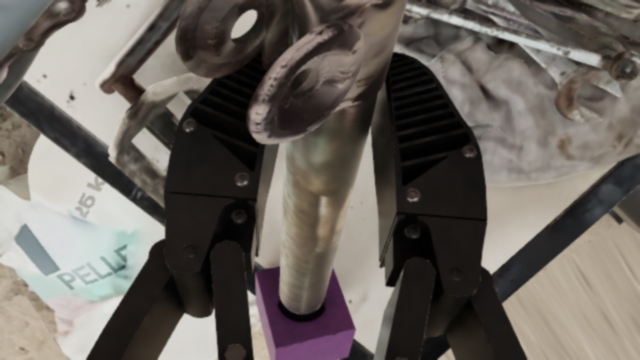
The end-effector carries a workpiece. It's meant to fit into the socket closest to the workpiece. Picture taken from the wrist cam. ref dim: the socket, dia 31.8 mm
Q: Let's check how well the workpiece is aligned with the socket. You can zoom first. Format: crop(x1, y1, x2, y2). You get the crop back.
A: crop(220, 100, 480, 360)
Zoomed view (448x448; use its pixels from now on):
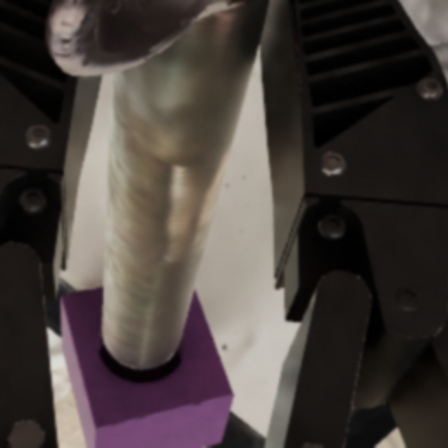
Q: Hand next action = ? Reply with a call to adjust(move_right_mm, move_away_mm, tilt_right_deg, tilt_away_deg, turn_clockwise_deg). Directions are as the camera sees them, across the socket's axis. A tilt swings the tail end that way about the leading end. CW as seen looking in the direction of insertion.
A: adjust(0.2, 1.9, -1, 11, 0)
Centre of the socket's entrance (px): (141, 342)
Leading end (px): (142, 330)
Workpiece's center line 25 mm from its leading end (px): (145, 306)
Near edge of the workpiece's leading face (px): (137, 369)
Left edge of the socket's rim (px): (97, 337)
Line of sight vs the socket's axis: 29°
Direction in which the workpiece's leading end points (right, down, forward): [-0.07, 0.49, 0.87]
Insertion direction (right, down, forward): [-0.08, 0.66, 0.75]
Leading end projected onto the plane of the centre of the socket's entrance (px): (140, 346)
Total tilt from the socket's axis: 11°
